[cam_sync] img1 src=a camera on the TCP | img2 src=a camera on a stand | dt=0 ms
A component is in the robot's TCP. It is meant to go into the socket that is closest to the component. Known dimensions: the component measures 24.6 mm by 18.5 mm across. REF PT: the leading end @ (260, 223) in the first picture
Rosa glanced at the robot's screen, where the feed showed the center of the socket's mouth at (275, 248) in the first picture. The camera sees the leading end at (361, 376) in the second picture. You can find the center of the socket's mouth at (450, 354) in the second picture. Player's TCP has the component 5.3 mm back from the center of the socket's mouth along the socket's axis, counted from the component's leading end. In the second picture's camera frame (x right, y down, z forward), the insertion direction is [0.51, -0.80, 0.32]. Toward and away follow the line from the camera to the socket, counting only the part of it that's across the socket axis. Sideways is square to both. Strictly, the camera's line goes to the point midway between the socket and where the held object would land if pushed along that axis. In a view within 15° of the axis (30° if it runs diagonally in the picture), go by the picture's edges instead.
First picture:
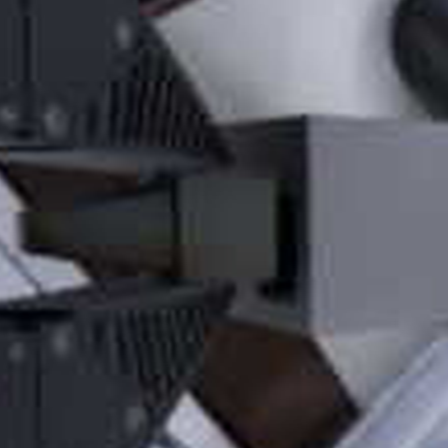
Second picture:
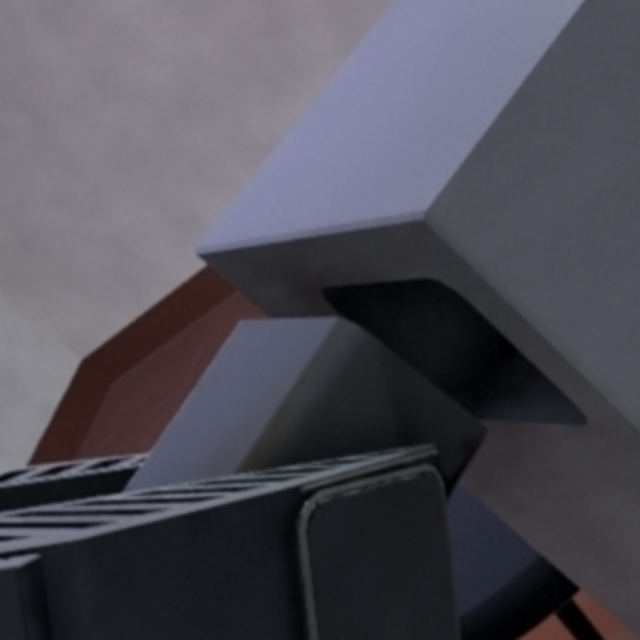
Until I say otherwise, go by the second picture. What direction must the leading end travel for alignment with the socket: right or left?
Right

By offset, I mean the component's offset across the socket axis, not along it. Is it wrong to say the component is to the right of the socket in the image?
Yes

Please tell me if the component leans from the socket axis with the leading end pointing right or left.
Left

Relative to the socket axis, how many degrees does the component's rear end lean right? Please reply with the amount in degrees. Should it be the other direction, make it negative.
+4

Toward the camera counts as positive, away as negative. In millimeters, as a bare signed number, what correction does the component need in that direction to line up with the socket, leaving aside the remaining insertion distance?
4.7

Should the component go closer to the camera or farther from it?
Closer

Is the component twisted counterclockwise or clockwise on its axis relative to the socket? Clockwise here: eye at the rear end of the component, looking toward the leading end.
Clockwise

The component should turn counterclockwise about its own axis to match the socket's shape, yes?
Yes

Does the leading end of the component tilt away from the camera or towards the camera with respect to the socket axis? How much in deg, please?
Towards, 1°
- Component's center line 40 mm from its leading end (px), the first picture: (69, 230)
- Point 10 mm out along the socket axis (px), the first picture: (235, 250)
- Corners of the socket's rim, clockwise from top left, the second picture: (311, 288), (442, 276), (599, 426), (456, 418)
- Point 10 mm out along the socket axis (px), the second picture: (388, 440)
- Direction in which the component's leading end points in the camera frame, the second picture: [0.46, -0.84, 0.29]
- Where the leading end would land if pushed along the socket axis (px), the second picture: (393, 332)
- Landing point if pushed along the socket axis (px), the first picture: (281, 222)
